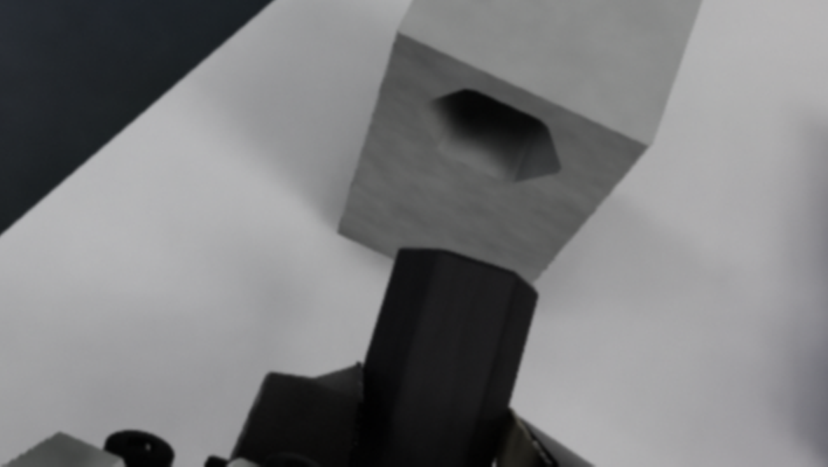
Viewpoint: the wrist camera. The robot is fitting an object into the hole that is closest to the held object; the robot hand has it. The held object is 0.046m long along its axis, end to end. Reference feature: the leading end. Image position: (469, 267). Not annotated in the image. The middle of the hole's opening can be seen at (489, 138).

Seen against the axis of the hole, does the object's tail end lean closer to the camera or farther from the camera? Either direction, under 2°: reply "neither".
farther

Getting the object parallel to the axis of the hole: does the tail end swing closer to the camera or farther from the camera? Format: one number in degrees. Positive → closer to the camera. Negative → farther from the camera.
15

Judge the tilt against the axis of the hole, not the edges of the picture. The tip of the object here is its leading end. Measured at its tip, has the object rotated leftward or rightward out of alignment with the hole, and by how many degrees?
Leftward, 7°

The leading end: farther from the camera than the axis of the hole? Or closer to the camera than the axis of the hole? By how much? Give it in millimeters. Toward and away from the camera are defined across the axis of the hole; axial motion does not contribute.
6 mm farther

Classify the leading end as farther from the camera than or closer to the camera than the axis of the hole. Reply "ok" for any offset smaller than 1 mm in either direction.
farther
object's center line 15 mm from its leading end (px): (441, 364)
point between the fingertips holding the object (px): (428, 400)
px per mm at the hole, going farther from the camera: 3.3
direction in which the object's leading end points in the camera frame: [0.29, -0.93, 0.24]
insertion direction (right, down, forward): [0.39, -0.80, 0.46]
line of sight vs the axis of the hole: 59°
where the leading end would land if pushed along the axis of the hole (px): (511, 168)
